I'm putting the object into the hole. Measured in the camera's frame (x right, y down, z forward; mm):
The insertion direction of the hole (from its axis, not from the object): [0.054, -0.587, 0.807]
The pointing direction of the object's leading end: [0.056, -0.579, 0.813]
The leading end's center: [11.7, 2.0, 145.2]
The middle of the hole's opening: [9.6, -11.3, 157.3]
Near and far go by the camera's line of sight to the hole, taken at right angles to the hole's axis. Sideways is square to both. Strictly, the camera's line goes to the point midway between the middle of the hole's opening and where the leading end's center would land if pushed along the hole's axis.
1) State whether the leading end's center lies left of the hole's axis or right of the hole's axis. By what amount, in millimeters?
3 mm right
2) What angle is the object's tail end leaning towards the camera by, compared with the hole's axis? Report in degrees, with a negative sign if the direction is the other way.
+1
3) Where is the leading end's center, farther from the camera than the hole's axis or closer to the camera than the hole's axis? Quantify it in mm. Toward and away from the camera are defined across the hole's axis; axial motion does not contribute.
4 mm farther
